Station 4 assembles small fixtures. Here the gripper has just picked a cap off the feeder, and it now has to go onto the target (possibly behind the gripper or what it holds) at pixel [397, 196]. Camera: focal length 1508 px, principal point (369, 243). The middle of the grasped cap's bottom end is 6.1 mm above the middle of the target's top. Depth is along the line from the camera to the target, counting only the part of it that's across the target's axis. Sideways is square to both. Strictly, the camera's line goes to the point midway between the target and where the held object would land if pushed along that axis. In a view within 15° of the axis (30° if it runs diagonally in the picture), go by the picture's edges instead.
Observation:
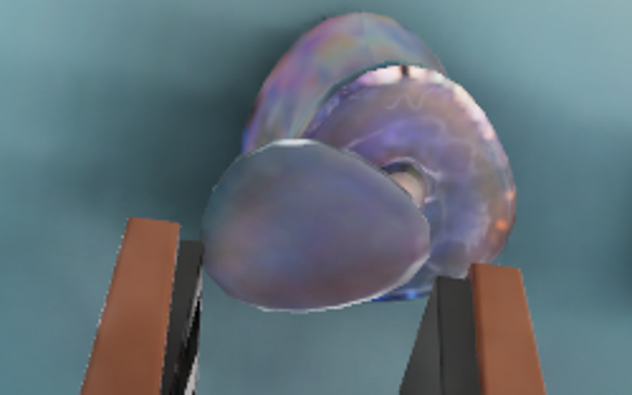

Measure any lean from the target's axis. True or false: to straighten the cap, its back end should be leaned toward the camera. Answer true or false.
true
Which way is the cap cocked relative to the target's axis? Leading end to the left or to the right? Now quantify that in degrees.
right, 18.9 degrees
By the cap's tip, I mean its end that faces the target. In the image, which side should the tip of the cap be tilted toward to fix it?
Left
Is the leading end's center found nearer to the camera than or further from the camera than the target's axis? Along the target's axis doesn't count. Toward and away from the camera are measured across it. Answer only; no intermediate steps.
nearer
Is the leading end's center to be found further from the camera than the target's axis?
no
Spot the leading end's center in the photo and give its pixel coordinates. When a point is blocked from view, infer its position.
(310, 227)
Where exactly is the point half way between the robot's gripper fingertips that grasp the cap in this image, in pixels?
(303, 351)
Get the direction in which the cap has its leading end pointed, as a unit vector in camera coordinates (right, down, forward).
[-0.01, -0.70, 0.71]
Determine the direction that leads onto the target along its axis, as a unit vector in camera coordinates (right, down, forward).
[-0.20, -0.37, 0.91]
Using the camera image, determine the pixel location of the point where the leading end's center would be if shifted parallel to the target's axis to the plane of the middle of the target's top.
(299, 203)
